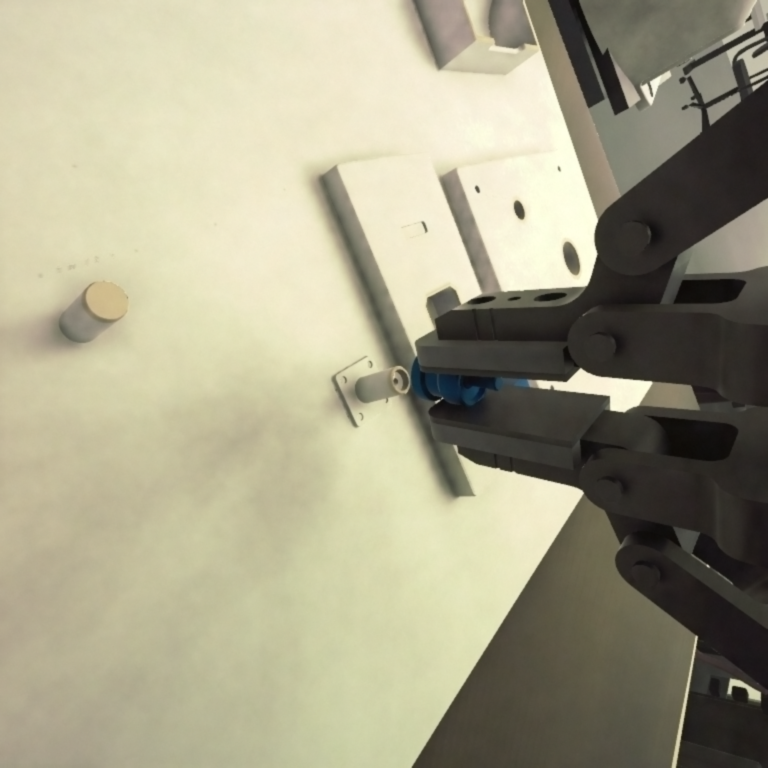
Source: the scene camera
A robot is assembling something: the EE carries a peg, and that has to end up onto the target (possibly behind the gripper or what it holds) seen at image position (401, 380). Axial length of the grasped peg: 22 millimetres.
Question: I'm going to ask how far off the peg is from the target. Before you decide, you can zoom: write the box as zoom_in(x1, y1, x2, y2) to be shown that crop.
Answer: zoom_in(350, 280, 570, 500)
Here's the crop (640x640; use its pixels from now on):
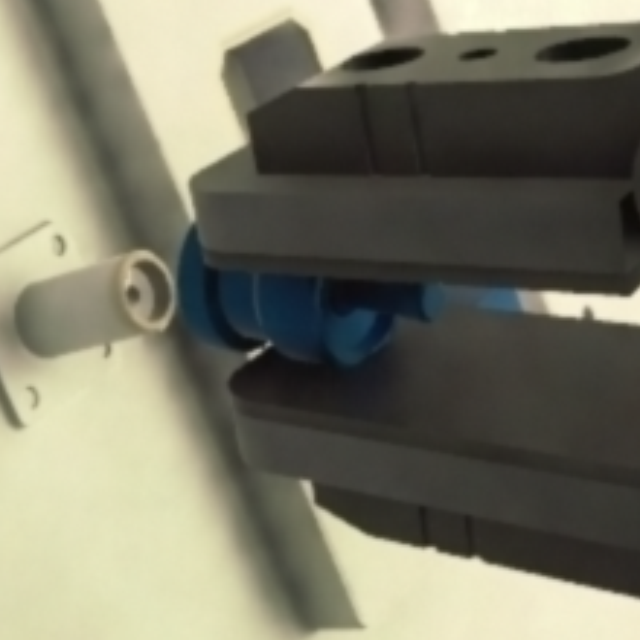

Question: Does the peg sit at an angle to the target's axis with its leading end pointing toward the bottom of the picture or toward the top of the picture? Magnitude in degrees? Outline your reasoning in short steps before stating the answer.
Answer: Leading end at [224, 271]
20 mm back along its center line: [412, 296]
If it were straight, that would be at [409, 225]
The difference has a component of 69.1 px toward the bottom of the picture
At about 12.32 px/mm, that's 69.1 / 12.32 = 5.6 mm
Its back end leans asin(5.6 / 20) = 16° that way, so its leading end points toward the top of the picture
Answer: 16 deg up

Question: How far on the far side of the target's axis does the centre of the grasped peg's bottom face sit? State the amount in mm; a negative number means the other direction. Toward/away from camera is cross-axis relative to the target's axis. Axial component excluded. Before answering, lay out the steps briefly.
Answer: Leading end at [224, 271], target at [149, 291]
Gap along the axis ≈ 11.8 mm
Pushed straight on, it lands at [131, 294]
Its miss has a component of 17.4 px to the near side
Scale that way ≈ 7.02 px/mm
Offset = 17.4 / 7.02 = 2.5 mm
Answer: -2.5
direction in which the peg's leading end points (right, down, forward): [-0.71, -0.11, 0.70]
